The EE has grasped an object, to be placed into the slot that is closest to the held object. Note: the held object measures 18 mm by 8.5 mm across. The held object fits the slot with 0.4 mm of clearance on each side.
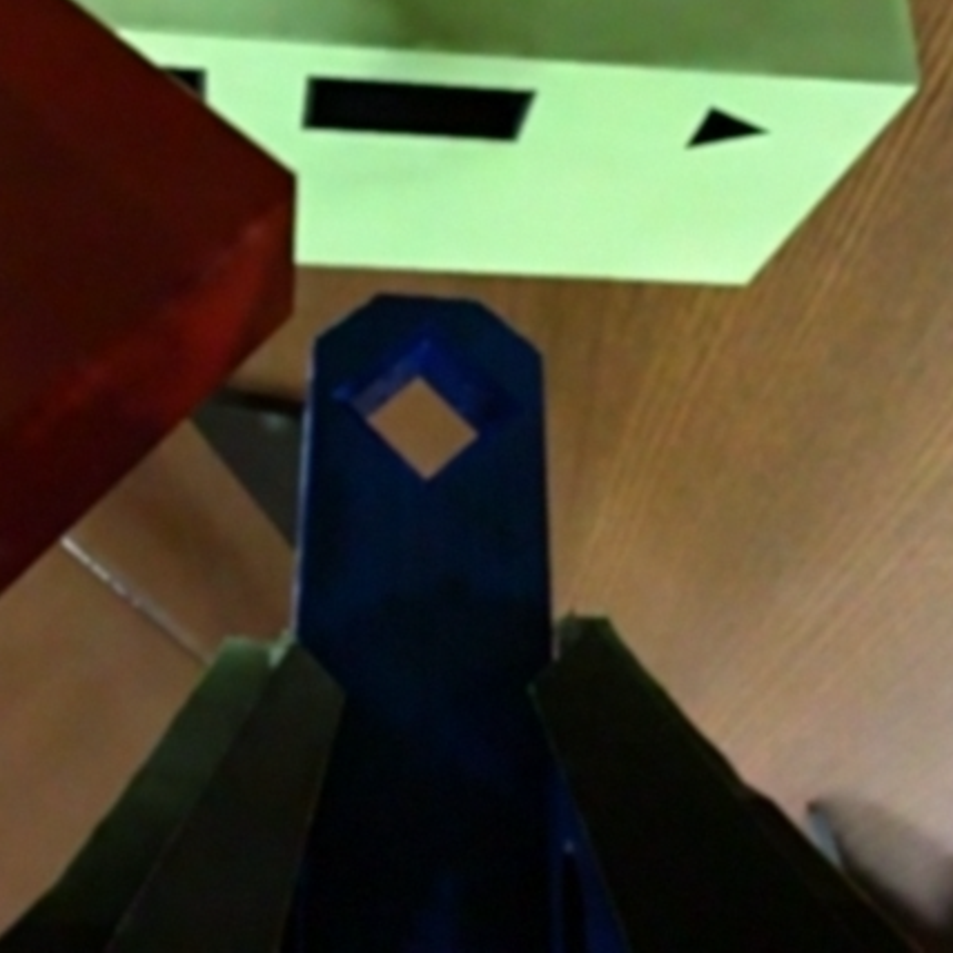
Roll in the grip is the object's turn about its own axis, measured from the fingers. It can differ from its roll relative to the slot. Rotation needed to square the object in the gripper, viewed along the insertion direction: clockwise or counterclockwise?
Counterclockwise
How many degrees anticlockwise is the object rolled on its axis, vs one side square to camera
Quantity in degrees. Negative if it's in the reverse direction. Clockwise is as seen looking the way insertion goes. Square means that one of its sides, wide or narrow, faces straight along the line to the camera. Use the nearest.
-6
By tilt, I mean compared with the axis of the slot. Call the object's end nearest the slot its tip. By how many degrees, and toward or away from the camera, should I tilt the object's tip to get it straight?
9 degrees, toward the camera.
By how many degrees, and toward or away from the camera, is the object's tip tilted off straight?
9 degrees, away from the camera.
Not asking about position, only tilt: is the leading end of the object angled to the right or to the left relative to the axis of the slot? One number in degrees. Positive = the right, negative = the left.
1
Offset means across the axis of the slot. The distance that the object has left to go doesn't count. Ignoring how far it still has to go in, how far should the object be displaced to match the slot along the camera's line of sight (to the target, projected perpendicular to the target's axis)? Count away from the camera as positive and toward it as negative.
+3 mm
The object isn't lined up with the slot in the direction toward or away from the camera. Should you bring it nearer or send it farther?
Farther
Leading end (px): x=424, y=319
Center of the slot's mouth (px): x=416, y=110
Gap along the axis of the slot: 0.021 m
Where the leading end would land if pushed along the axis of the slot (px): x=422, y=91
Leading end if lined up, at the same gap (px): x=417, y=334
